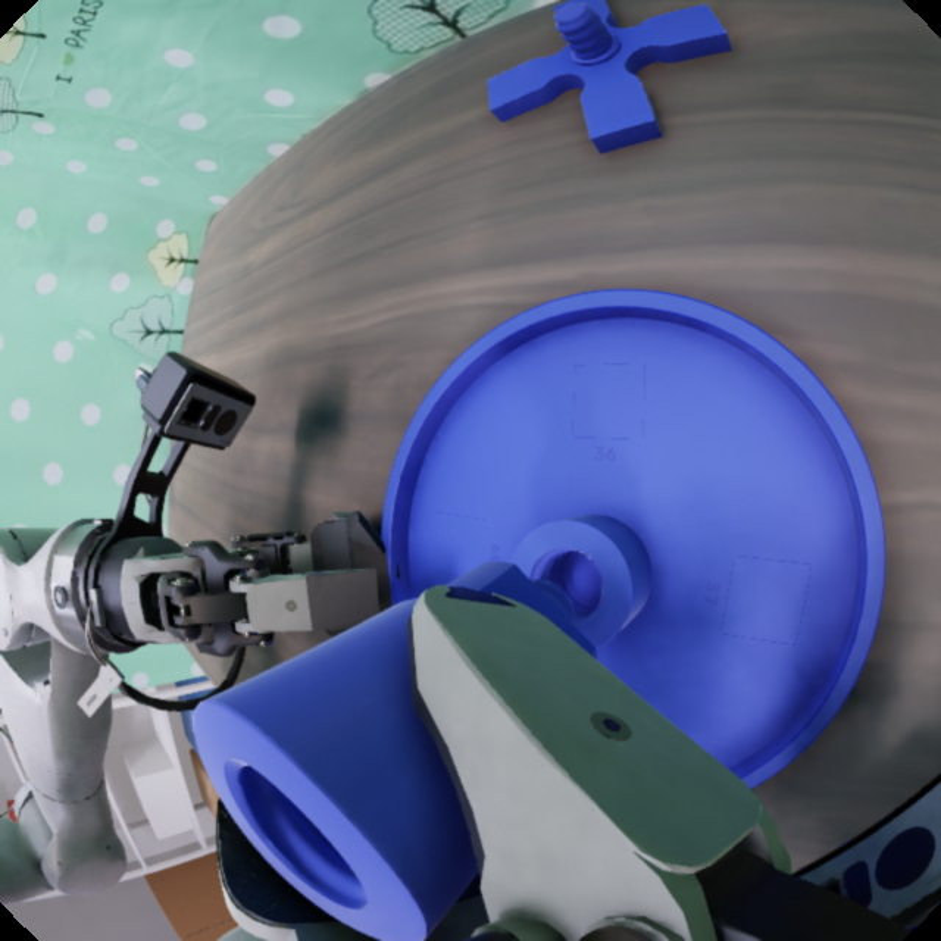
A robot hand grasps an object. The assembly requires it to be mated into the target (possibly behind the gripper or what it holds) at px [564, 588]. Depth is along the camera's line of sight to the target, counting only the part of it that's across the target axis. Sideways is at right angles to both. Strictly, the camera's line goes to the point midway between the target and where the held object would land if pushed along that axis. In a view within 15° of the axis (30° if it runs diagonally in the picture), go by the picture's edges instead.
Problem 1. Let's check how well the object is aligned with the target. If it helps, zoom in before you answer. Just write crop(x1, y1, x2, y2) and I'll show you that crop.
crop(200, 390, 620, 810)
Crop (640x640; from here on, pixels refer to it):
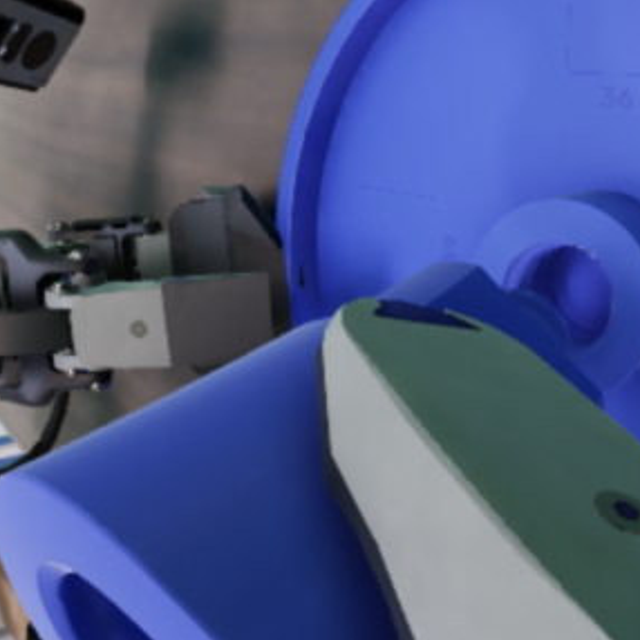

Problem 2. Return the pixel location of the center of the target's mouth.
(555, 302)

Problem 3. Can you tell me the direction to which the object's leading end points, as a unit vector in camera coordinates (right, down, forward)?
[0.49, -0.10, 0.87]

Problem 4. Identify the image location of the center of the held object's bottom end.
(523, 330)

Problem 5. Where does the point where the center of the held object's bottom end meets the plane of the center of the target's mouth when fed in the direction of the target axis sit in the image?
(562, 309)

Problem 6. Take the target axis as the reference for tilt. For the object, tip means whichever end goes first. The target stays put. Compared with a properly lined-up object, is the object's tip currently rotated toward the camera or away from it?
The tip is rotated 2° away from the camera.

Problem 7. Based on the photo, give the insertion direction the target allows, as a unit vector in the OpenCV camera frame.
[0.60, 0.02, 0.80]

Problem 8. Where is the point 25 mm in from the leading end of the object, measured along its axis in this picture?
(465, 390)

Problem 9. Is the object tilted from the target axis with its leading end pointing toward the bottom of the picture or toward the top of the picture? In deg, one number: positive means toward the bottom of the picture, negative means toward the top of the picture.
-10

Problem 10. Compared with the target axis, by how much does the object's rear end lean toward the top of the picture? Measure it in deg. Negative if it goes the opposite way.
-10

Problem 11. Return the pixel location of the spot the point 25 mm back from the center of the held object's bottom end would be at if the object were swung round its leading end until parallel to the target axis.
(447, 369)

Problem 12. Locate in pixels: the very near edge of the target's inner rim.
(606, 274)
